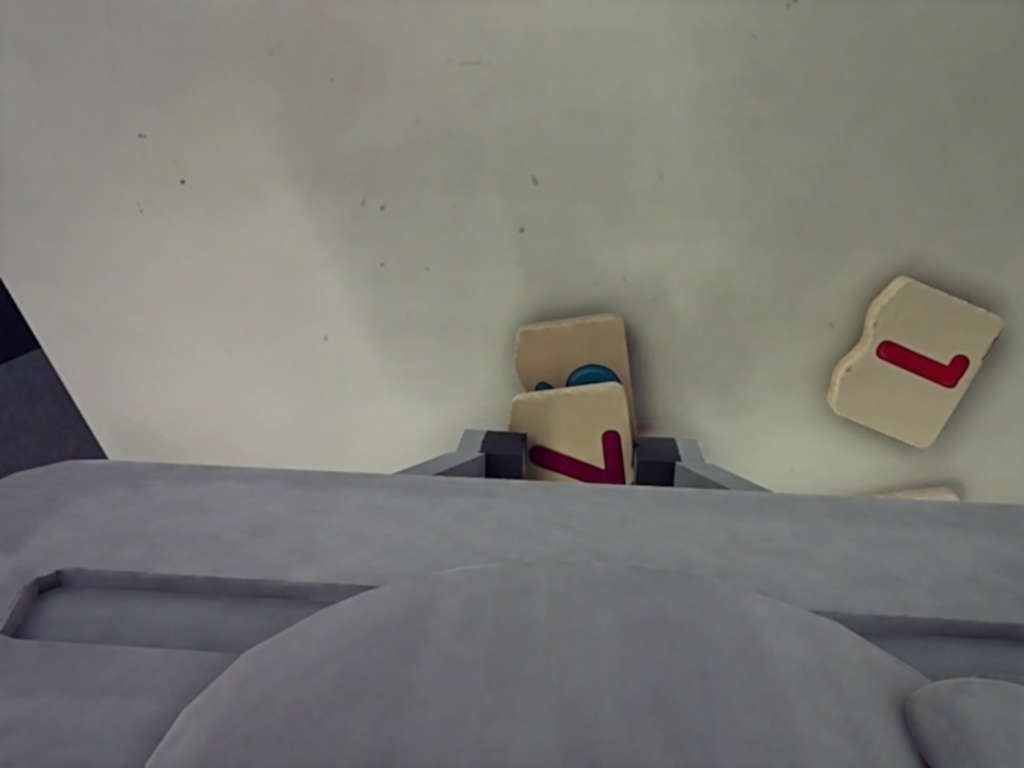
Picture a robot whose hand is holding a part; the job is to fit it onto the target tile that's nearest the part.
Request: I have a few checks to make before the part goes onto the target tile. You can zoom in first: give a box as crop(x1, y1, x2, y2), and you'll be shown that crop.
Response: crop(330, 250, 750, 670)
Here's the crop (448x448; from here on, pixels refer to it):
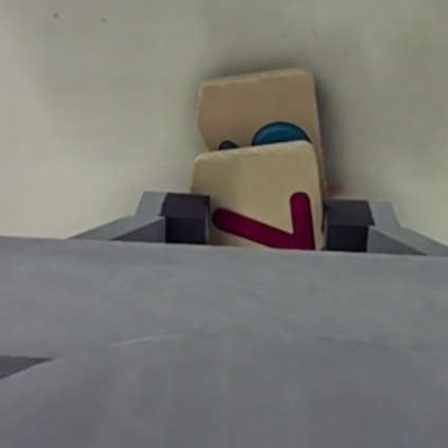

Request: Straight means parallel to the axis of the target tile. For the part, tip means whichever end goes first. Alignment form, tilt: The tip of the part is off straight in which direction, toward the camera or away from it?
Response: The tip is off straight by 6° away from the camera.

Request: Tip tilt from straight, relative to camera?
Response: 6° away from the camera.

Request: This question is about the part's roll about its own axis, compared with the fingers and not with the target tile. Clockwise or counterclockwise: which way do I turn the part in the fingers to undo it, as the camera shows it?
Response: clockwise

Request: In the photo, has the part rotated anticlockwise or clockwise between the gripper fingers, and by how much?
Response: It has rotated 10° anticlockwise between the fingers.

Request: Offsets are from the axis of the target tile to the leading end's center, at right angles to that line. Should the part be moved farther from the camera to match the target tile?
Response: No

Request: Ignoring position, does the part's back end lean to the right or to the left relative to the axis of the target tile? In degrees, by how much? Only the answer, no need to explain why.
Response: Right, 1°

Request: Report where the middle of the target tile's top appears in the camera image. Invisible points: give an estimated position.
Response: (261, 152)

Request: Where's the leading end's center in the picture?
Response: (259, 225)

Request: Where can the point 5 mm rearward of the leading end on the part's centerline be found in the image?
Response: (259, 231)

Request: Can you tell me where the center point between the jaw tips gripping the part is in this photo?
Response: (264, 225)

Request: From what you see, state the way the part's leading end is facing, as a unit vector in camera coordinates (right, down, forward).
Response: [0.08, -0.20, 0.98]

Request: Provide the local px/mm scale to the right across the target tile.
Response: 4.3

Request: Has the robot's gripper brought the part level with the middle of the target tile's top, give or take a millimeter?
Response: No

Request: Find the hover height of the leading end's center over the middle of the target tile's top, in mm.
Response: 14.9 mm

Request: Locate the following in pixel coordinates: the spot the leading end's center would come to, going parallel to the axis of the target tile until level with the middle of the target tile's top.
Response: (260, 199)
